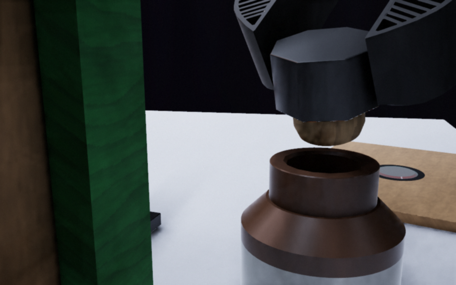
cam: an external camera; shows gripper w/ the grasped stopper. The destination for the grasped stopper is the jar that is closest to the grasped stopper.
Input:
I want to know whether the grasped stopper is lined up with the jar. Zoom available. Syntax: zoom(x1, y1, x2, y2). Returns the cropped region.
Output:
zoom(230, 0, 430, 200)
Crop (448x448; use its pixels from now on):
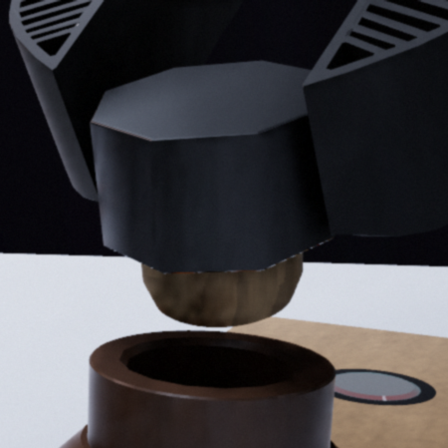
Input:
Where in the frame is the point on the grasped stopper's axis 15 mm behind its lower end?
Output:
(217, 197)
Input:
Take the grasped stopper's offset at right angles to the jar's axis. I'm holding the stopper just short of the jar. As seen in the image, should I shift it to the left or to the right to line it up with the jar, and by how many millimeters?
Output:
To the left, 1.3 mm
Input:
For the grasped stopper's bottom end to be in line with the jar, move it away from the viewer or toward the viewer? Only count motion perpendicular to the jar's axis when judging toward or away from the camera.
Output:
Toward
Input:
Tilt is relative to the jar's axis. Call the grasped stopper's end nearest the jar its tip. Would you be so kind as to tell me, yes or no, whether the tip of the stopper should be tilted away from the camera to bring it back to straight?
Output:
No
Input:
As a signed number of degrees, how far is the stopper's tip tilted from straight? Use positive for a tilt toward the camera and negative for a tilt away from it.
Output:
-15°
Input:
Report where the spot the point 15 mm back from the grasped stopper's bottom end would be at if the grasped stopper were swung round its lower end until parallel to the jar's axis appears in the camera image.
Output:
(228, 189)
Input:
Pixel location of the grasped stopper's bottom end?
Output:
(222, 295)
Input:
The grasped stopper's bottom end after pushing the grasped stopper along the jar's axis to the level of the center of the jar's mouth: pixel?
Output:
(219, 354)
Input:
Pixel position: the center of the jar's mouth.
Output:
(210, 360)
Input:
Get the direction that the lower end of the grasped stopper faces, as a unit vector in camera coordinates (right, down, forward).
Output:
[0.15, 0.87, 0.46]
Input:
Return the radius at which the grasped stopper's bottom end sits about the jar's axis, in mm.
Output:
3.5
